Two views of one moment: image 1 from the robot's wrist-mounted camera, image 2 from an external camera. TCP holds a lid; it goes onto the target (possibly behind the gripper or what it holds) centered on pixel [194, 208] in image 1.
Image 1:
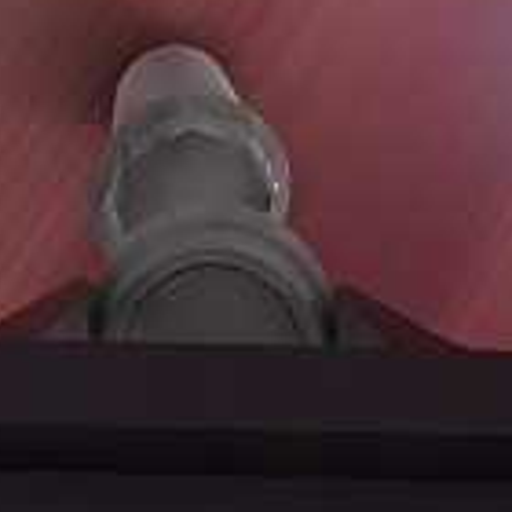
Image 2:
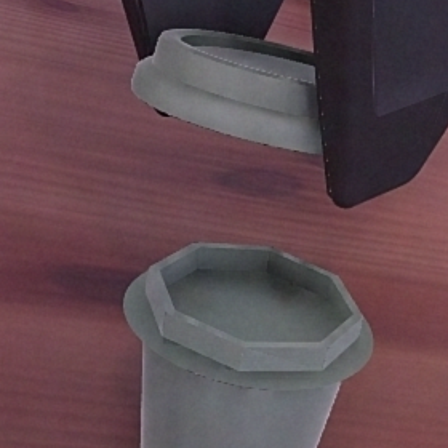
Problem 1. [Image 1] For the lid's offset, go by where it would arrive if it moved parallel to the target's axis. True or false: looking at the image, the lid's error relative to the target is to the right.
False
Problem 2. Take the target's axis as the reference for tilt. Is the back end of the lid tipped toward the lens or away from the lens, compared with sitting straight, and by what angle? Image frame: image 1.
Toward the lens, 7°
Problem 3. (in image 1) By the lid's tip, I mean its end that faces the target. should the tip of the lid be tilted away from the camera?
no
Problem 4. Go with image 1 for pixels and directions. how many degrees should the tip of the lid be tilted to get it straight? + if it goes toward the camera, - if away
+7°
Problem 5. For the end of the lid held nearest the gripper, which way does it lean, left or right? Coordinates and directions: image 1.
left
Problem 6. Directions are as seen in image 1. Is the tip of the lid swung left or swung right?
It's swung right.
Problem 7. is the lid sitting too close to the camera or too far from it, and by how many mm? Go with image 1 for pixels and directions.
too far from the camera, 1.8 mm
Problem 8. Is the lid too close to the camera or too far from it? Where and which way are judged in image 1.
Too far
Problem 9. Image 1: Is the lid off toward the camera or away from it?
away
